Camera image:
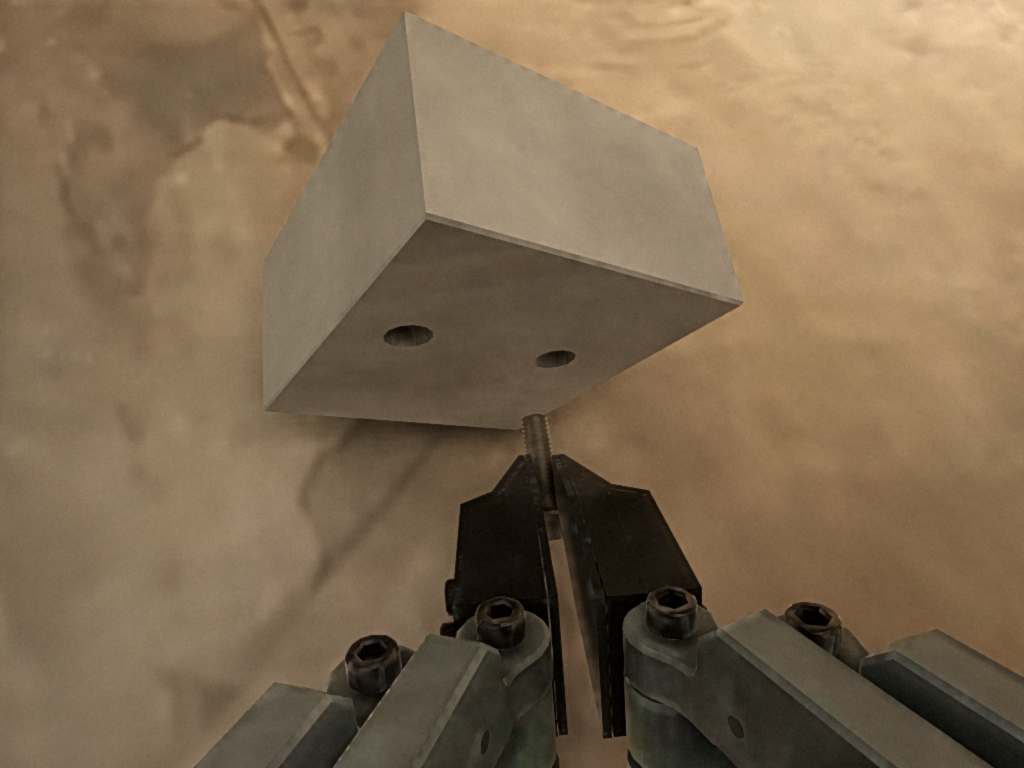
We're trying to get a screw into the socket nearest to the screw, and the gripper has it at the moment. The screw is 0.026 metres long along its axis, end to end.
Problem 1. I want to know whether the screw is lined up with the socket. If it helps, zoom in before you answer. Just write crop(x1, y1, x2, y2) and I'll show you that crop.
crop(420, 320, 680, 580)
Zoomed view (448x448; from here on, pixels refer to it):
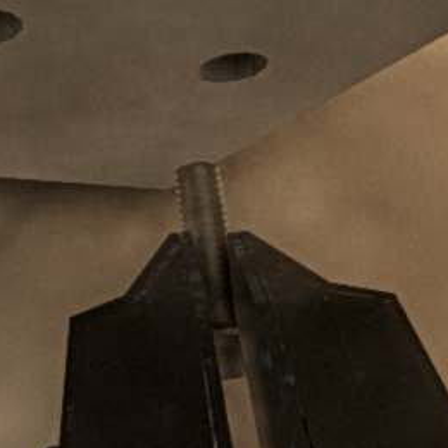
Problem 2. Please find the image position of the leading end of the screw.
(196, 167)
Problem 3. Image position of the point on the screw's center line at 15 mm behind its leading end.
(213, 286)
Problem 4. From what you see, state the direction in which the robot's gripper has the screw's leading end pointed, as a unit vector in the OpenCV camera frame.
[-0.13, -0.93, 0.35]
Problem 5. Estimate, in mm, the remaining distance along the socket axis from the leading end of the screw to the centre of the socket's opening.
10.9 mm
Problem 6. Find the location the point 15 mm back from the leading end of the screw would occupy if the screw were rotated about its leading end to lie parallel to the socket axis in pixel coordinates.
(214, 286)
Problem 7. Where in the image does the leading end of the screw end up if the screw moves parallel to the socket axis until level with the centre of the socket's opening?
(183, 87)
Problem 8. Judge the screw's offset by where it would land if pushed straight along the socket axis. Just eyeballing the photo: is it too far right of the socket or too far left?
It's too far left.
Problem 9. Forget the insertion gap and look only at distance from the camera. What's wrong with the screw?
Too far from the camera.
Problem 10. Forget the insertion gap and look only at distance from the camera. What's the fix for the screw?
Move it toward the camera.
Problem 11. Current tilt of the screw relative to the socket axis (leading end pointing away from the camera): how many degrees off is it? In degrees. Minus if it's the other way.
0
